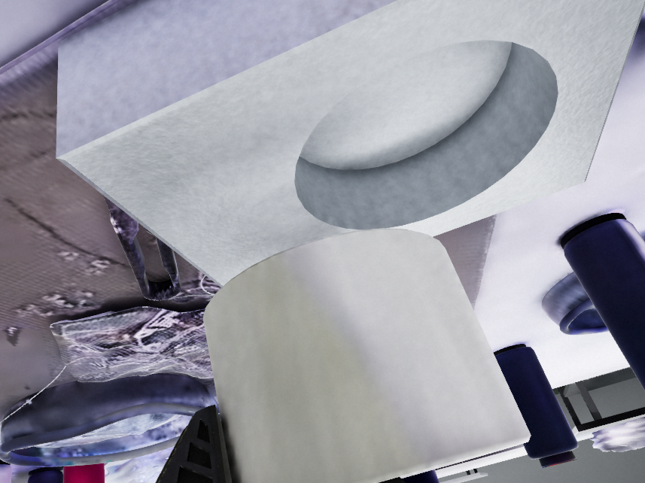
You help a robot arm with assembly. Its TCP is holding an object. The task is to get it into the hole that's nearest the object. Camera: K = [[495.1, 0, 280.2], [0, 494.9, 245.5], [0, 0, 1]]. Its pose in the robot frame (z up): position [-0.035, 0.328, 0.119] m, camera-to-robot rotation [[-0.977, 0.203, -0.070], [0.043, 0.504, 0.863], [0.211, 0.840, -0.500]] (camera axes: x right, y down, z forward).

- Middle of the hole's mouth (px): (422, 155)
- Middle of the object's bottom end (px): (324, 293)
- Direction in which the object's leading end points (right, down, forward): [-0.24, -0.85, 0.47]
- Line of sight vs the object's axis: 69°
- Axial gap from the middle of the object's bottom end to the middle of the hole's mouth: 24.3 mm
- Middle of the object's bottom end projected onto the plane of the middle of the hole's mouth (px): (303, 218)
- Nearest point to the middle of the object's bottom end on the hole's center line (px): (458, 232)
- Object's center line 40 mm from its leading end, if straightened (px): (371, 453)

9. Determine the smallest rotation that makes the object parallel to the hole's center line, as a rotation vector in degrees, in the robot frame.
[2, 1, 0]

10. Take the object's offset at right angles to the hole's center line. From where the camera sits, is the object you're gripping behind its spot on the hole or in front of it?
Behind

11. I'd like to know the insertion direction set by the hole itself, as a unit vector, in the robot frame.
[0.00, 0.00, -1.00]

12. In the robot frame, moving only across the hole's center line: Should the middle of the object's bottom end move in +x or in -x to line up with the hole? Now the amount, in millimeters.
-x, 31.7 mm

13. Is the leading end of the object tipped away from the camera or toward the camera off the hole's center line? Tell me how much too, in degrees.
Toward, 2°

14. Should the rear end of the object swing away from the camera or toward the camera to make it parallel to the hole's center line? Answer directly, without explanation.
Toward
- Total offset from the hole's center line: 36.6 mm
